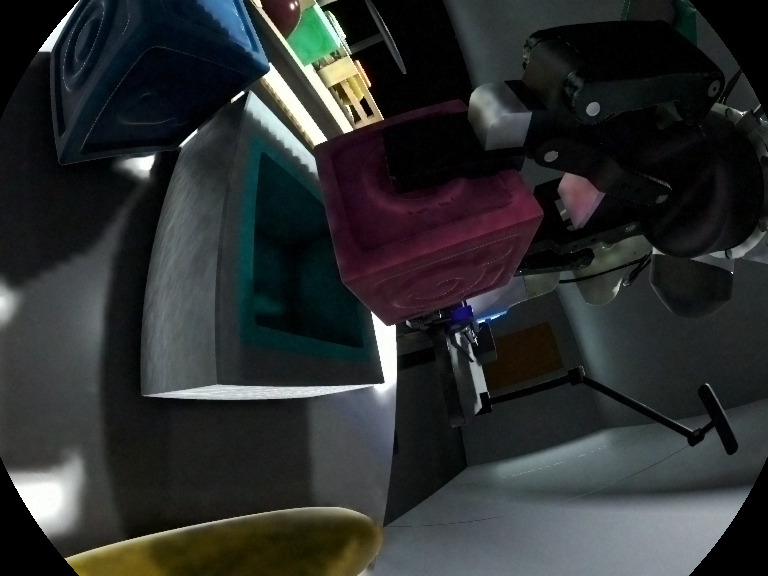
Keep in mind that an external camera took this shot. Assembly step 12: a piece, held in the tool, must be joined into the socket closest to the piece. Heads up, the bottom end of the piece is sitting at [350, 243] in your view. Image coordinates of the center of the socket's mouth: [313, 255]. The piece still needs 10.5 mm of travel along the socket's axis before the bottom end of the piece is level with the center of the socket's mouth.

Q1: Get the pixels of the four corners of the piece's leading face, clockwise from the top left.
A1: [310, 145], [355, 223], [385, 328], [340, 284]
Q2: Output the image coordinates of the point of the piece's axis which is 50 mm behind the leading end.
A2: [482, 198]
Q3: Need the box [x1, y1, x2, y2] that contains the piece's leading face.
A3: [310, 145, 385, 328]
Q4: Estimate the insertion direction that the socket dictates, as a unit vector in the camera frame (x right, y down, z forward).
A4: [-0.91, 0.30, 0.28]
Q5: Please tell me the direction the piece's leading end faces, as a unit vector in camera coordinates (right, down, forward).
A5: [-0.94, 0.33, 0.10]
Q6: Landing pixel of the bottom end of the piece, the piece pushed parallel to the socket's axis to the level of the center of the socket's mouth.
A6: [325, 253]
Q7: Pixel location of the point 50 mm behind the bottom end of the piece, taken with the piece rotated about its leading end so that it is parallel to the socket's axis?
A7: [487, 193]
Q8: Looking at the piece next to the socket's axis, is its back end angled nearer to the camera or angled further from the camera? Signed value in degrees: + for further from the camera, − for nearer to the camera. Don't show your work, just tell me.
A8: 10.8
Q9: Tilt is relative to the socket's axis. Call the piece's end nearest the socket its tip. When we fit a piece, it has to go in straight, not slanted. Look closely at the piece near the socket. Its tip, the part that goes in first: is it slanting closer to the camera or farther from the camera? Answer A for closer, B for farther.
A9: A
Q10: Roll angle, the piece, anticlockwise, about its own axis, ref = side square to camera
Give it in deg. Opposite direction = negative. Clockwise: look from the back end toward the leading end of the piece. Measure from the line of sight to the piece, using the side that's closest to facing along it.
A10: -32.4
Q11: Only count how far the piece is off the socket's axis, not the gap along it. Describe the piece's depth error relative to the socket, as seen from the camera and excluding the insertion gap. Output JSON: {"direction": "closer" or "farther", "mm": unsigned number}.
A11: {"direction": "farther", "mm": 9.2}
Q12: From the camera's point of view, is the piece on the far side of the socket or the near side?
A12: The far side
